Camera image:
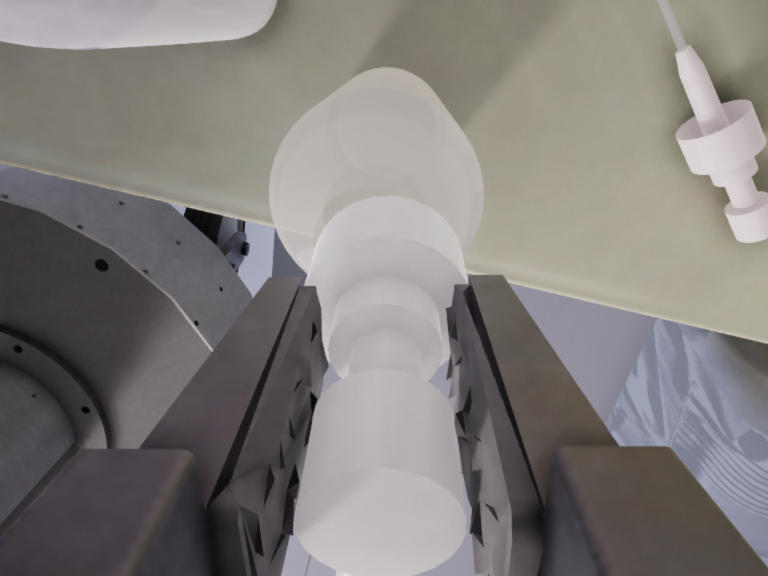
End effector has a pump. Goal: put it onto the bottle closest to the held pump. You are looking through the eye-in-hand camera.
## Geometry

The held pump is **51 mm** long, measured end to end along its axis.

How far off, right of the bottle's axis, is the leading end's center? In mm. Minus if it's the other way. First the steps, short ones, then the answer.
Leading end at [388, 264], bottle at [373, 219]
Gap along the axis ≈ 14.7 mm
Pushed straight on, it lands at [389, 236]
Its miss has a component of 17.7 px right
Scale that way ≈ 5.2 px/mm
Offset = 17.7 / 5.2 = 3.4 mm
Answer: 3.4

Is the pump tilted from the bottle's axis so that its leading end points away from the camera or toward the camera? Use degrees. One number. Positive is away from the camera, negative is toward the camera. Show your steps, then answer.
If it were straight, the pump would be seen about 21° from end-on
It's seen about 30° from end-on
Its tail end leans 30 - 21 = 9° away from the camera, so its leading end points toward the camera
Answer: -9

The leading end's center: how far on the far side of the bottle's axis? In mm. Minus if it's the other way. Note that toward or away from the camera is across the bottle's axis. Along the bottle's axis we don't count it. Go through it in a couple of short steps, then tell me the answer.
Leading end at [388, 264], bottle at [373, 219]
Gap along the axis ≈ 14.7 mm
Pushed straight on, it lands at [389, 236]
Its miss has a component of 15.3 px away from the camera
Scale that way ≈ 4.98 px/mm
Offset = 15.3 / 4.98 = 3.1 mm
Answer: 3.1
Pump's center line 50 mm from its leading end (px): [375, 535]
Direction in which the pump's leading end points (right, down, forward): [0.03, -0.54, 0.84]
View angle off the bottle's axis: 17°
